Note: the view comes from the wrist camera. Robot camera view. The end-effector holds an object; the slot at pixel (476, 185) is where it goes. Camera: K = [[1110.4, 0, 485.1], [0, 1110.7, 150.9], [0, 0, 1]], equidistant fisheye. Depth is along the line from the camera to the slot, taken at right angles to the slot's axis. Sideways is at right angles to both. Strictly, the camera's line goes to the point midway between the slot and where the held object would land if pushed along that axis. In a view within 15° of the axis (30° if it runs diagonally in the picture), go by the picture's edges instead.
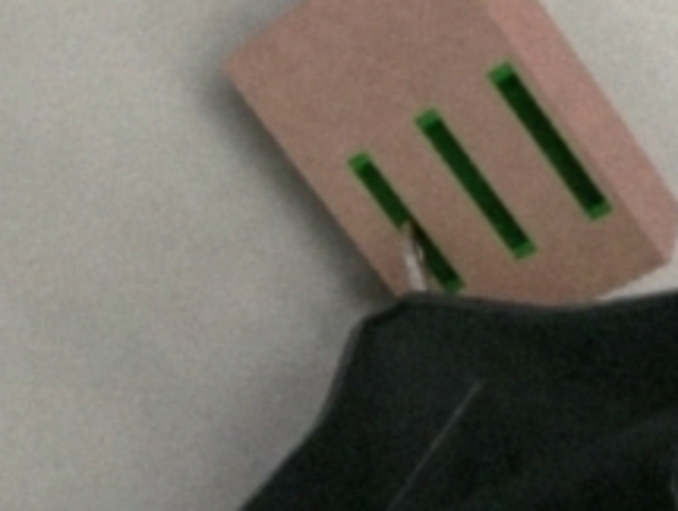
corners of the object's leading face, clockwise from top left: (401, 219), (411, 216), (443, 310), (433, 313)
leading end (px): (422, 266)
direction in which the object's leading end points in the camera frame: [-0.11, -0.42, 0.90]

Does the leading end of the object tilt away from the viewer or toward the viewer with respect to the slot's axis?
away
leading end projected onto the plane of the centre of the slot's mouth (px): (437, 244)
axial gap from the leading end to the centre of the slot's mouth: 8 mm
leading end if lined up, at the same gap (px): (462, 206)

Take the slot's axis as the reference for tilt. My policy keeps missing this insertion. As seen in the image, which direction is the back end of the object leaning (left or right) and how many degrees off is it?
Right, 19 degrees

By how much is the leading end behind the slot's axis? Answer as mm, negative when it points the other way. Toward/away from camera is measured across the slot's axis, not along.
15
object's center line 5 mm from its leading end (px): (424, 280)

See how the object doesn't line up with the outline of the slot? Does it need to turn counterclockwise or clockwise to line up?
counterclockwise
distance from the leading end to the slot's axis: 15 mm
